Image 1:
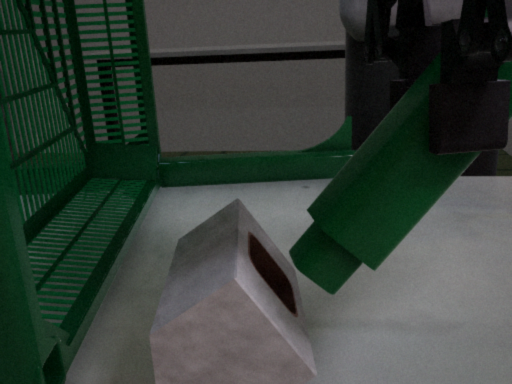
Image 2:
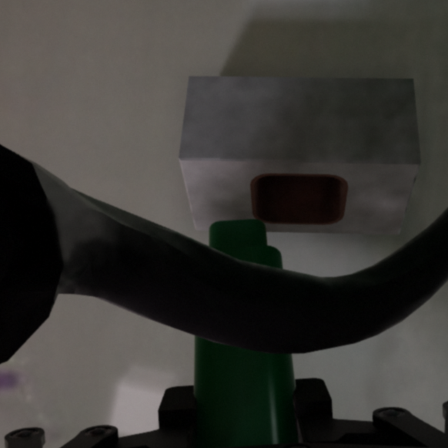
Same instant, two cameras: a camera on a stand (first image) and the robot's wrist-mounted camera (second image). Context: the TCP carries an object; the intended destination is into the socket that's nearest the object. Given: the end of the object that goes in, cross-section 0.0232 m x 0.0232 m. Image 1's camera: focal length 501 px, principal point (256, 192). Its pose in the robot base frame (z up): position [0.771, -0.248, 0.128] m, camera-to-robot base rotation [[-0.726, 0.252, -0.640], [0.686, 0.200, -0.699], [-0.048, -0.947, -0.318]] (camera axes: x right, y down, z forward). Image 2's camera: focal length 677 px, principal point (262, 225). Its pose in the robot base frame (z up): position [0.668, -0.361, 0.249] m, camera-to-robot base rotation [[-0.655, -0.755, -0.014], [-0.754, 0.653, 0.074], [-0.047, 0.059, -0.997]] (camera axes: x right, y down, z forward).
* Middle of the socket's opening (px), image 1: (272, 272)
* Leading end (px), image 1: (310, 273)
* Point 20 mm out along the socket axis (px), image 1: (320, 240)
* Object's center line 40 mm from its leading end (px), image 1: (397, 173)
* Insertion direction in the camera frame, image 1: [-0.81, 0.56, 0.17]
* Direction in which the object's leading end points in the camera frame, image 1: [-0.63, 0.77, 0.13]
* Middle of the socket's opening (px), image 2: (298, 200)
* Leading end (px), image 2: (237, 238)
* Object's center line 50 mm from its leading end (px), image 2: (245, 391)
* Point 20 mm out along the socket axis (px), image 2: (297, 260)
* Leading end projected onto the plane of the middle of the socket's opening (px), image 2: (240, 198)
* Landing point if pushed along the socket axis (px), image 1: (273, 297)
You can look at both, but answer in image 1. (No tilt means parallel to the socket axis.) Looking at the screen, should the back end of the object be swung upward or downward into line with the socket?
downward
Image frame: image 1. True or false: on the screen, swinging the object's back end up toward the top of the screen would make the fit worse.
True
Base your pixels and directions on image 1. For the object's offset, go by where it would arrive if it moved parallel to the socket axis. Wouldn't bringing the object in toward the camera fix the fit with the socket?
No
